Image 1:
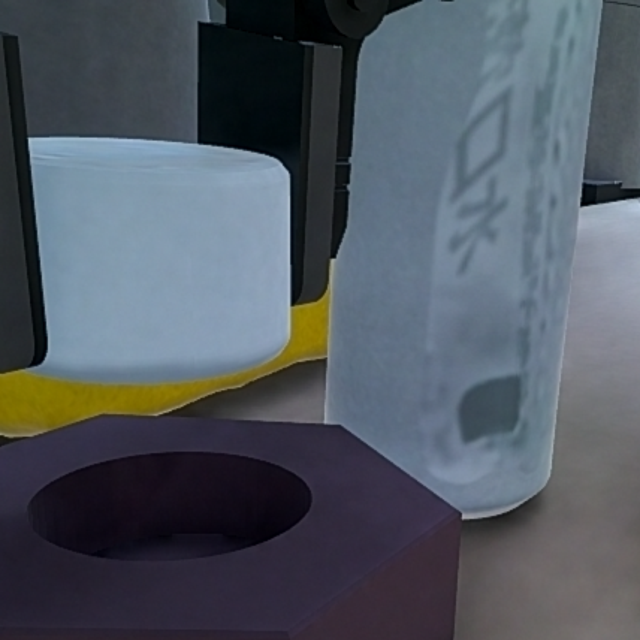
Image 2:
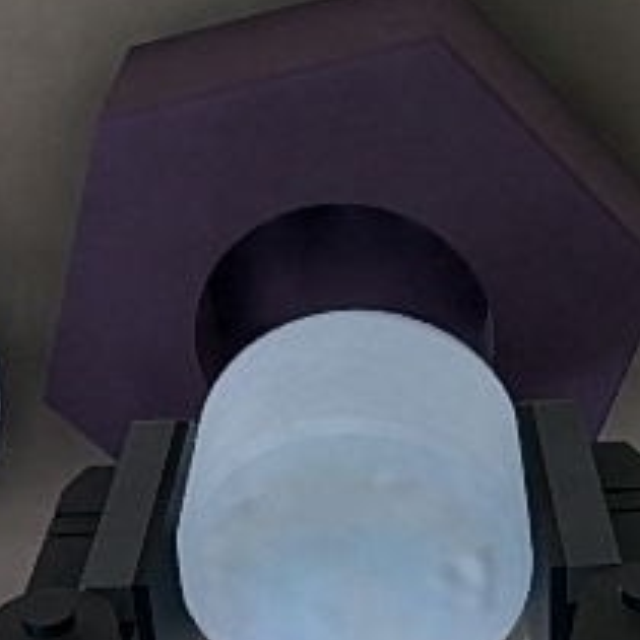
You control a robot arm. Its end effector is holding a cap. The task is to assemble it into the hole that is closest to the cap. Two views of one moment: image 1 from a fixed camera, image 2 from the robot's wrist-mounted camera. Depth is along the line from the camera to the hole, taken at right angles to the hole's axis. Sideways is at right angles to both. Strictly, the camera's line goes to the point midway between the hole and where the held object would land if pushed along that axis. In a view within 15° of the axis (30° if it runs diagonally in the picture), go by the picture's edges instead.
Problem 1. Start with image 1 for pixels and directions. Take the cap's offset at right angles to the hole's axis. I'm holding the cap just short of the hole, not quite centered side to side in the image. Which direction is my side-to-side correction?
Rightward.

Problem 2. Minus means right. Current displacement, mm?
2.9 mm

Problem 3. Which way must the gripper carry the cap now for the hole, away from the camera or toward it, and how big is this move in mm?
Away from the camera, 1.4 mm.
